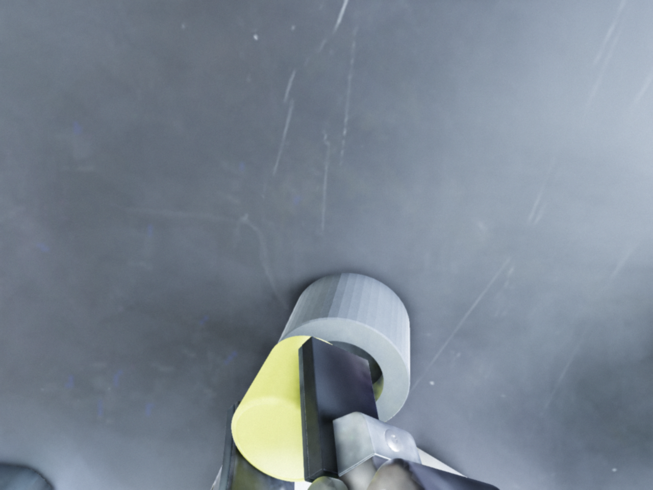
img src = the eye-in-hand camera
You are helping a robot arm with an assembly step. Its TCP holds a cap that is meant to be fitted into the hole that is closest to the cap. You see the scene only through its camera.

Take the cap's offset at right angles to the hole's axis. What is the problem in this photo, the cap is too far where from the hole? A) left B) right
A

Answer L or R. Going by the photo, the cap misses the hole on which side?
L

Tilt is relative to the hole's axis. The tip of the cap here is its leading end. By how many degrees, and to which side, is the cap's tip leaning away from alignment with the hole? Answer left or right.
4 degrees, right

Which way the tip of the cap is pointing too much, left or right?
It points too much to the right.

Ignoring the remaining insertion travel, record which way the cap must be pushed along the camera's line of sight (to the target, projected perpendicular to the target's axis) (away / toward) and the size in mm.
Away, 5.1 mm

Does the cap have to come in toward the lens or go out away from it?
out
